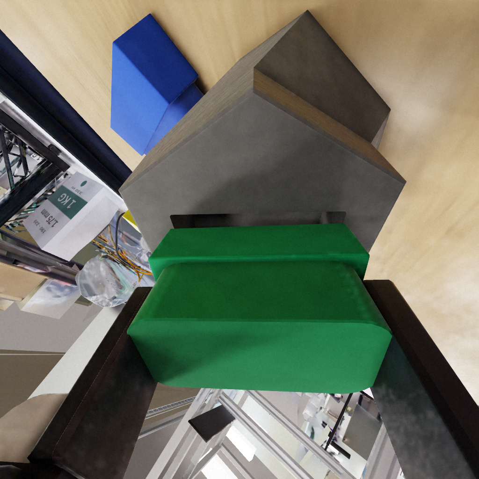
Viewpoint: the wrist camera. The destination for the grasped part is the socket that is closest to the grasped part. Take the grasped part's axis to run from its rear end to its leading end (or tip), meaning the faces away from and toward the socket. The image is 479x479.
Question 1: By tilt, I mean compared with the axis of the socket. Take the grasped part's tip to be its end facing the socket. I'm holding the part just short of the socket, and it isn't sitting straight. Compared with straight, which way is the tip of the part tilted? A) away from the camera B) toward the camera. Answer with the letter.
A
